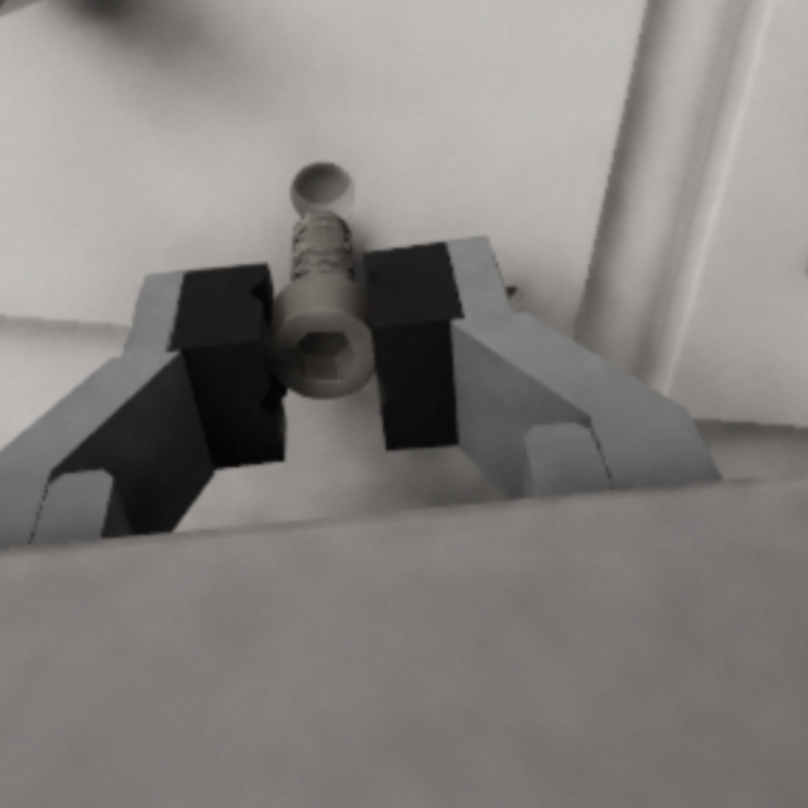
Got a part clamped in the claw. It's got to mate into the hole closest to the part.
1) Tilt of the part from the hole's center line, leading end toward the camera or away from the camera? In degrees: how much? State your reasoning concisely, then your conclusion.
If it were straight, the part would be seen about 20° from end-on
It's seen about 29° from end-on
Its rear end leans 29 - 20 = 9° away from the camera, so its leading end points toward the camera
Answer: toward, 9 degrees

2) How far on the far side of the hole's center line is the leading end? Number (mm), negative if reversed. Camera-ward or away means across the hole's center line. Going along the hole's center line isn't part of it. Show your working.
Leading end at (321, 235), hole at (323, 194)
Gap along the axis ≈ 2.5 mm
Pushed straight in, it lands at (321, 228)
Its miss has a component of 34.4 px away from the camera
Scale that way ≈ 6.73 px/mm
Offset = 34.4 / 6.73 = 5.1 mm
Answer: 5.1
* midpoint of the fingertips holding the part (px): (322, 294)
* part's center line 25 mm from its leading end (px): (323, 338)
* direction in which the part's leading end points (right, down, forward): [0.01, -0.49, 0.87]
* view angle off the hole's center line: 18 degrees
